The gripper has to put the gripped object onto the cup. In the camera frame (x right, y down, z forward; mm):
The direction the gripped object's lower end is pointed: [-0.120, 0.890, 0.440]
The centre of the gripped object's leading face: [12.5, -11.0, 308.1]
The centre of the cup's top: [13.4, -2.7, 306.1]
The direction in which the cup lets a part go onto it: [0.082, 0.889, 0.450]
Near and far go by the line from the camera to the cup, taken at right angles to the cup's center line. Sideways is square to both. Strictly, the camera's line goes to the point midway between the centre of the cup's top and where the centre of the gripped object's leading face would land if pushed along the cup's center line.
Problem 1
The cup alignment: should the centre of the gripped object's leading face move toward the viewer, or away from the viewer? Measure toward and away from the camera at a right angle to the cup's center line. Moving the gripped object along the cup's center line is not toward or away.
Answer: Toward

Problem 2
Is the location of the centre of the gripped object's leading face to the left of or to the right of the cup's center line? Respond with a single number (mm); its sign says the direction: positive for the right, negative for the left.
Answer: -0.4

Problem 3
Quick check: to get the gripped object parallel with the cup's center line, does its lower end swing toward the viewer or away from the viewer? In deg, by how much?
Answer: Away, 1°

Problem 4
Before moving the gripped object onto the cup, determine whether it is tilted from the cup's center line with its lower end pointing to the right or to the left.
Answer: Left
